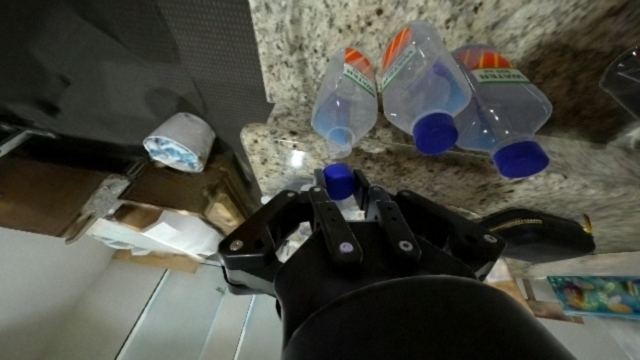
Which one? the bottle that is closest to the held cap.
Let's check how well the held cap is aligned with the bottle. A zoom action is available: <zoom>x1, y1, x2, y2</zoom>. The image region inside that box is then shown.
<zoom>290, 110, 390, 210</zoom>
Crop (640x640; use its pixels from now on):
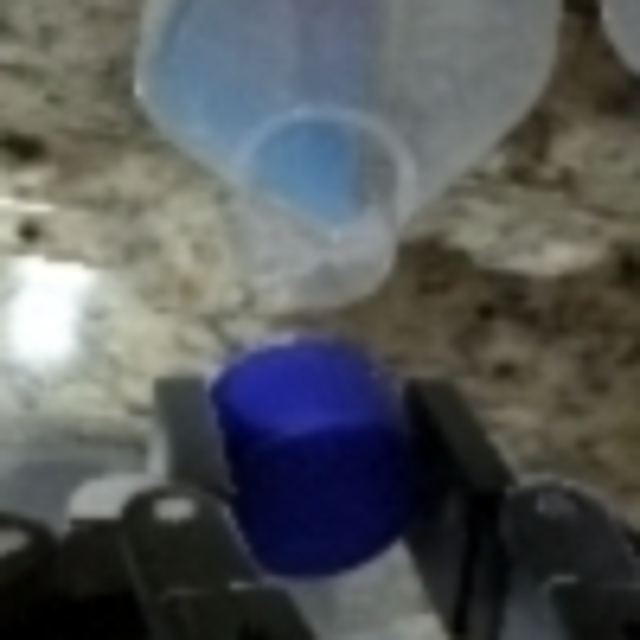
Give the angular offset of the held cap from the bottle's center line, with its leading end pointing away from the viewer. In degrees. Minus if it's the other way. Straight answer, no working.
+17
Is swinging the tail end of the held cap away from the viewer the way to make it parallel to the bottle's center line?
Yes
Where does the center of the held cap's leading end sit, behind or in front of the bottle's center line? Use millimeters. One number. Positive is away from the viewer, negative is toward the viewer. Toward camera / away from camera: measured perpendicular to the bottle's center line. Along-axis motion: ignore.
+9
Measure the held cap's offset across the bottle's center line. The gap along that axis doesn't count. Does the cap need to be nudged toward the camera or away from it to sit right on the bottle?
Toward it
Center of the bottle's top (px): [311, 253]
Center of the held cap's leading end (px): [297, 427]
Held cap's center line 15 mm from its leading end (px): [311, 493]
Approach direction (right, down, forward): [0.14, -0.81, 0.57]
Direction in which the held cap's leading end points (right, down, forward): [-0.06, -0.62, 0.78]
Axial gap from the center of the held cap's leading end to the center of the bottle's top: 26 mm
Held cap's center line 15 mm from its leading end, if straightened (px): [287, 513]
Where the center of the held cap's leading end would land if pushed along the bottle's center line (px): [312, 294]
